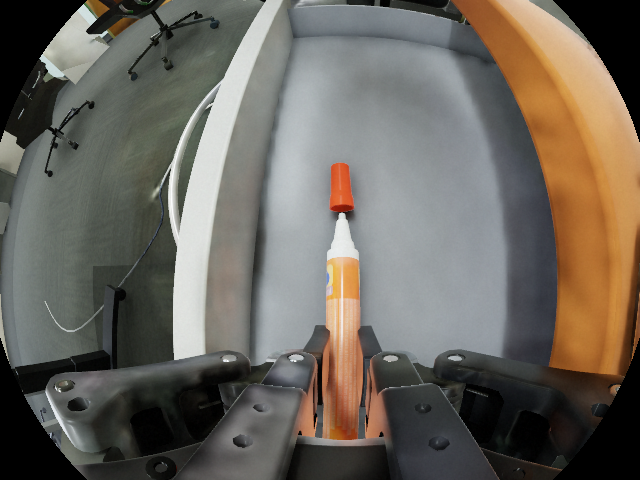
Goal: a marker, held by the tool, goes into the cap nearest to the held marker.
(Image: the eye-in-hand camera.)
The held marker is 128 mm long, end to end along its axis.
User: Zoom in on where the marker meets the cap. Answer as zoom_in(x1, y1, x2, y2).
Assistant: zoom_in(280, 180, 380, 280)
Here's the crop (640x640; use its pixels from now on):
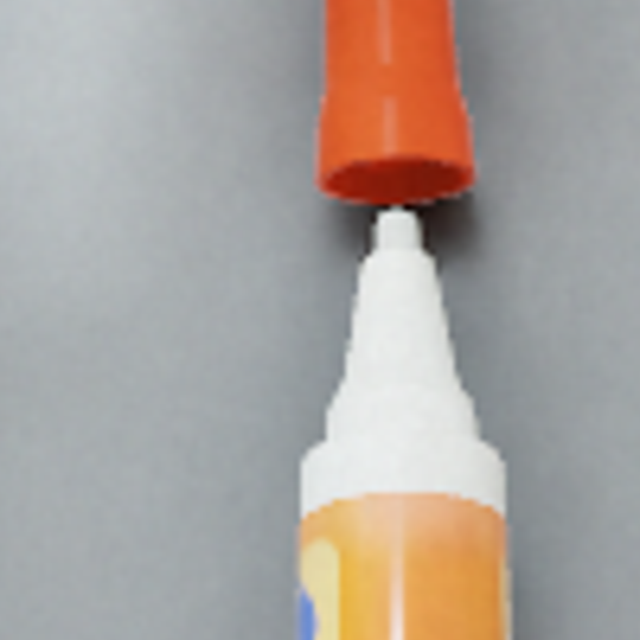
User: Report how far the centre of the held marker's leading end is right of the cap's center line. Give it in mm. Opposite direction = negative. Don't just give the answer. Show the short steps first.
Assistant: Leading end at (397, 215), cap at (396, 181)
Gap along the axis ≈ 4.4 mm
Pushed straight in, it lands at (395, 166)
Its miss has a component of 0.5 px left
Scale that way ≈ 11.29 px/mm
Offset = 0.5 / 11.29 = 0.0 mm
So: 0.0
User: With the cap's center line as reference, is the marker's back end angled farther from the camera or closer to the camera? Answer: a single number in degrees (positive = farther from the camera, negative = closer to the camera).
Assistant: -16
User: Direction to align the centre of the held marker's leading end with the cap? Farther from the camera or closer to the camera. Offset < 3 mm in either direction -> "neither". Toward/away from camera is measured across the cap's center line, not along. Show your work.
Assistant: Leading end at (397, 215), cap at (396, 181)
Gap along the axis ≈ 4.4 mm
Pushed straight in, it lands at (395, 166)
Its miss has a component of 15.3 px closer to the camera
Scale that way ≈ 3.44 px/mm
Offset = 15.3 / 3.44 = 4.4 mm
So: farther
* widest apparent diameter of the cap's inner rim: 141 px
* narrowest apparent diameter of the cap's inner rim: 42 px
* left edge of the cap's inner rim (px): (325, 184)
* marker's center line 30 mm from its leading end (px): (402, 545)
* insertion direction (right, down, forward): [-0.02, -0.99, 0.17]
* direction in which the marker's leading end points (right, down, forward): [0.03, -0.90, 0.44]
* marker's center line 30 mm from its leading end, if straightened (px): (409, 565)
